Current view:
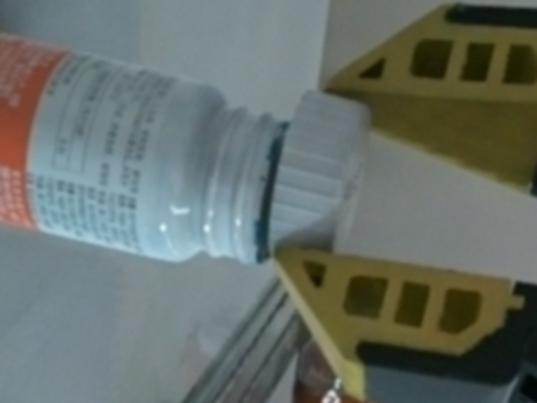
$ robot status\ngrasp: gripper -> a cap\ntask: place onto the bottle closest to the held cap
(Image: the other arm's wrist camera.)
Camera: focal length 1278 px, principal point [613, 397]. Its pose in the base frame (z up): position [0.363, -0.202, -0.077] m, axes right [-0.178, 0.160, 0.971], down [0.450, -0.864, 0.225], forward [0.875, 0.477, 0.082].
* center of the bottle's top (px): [278, 193]
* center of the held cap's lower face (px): [290, 173]
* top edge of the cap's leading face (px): [309, 89]
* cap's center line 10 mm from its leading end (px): [331, 184]
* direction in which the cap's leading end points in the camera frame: [-0.97, -0.23, -0.13]
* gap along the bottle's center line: 1.0 mm
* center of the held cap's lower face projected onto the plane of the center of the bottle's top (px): [286, 172]
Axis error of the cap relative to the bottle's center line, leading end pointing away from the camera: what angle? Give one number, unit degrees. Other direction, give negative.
-2
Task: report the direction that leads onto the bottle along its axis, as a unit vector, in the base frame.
[0.00, 0.00, -1.00]
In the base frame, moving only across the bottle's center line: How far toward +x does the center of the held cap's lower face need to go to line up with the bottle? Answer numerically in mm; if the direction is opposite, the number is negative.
-0.7
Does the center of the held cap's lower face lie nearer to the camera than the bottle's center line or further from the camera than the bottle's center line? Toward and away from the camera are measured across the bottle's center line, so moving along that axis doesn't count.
further
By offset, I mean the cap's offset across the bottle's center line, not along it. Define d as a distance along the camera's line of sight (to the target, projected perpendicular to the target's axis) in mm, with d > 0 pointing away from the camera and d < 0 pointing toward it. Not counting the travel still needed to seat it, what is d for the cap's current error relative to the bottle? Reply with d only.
4.6
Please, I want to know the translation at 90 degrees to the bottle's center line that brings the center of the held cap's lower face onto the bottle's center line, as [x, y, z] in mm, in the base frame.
[-0.7, -7.0, 0.0]
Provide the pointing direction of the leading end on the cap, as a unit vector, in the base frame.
[-0.04, -0.02, -1.00]
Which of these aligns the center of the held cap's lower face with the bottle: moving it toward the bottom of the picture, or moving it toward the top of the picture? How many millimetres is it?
down, 5.3 mm
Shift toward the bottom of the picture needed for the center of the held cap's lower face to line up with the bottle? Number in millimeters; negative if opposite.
+5.3
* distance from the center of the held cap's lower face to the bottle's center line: 7.0 mm
